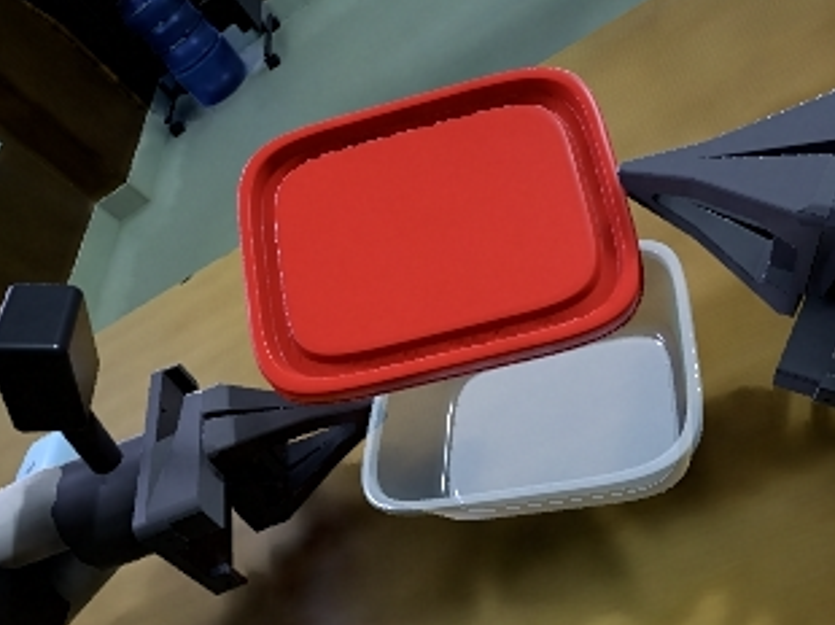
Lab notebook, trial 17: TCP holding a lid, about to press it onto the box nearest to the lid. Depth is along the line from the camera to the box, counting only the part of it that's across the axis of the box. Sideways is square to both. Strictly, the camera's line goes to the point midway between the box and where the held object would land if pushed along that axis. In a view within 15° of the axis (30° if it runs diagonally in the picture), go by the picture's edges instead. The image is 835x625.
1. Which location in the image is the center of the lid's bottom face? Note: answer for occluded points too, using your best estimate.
(430, 236)
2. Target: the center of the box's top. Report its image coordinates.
(514, 370)
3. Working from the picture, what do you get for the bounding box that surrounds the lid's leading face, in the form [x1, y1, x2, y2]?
[235, 61, 663, 424]
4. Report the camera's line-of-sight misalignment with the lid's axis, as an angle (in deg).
32.9 degrees
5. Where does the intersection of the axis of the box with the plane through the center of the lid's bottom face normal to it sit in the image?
(451, 292)
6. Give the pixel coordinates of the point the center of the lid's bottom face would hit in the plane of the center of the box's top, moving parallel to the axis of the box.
(490, 316)
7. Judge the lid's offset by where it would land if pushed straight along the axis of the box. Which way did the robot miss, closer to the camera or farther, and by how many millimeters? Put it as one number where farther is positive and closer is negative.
+36.2 mm
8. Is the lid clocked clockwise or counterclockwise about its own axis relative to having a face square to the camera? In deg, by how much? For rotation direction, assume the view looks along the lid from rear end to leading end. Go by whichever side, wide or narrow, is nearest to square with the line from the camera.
clockwise, 15.3 degrees
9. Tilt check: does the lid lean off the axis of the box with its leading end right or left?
left
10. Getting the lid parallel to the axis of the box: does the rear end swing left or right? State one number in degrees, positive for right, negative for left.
-4.9
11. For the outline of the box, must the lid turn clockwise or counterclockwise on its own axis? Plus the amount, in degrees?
clockwise, 9.1 degrees
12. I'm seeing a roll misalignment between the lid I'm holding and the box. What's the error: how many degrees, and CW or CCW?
9.1° CCW
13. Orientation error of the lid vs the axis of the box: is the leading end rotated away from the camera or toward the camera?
away
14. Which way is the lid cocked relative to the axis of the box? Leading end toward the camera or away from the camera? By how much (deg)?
away, 24.6 degrees
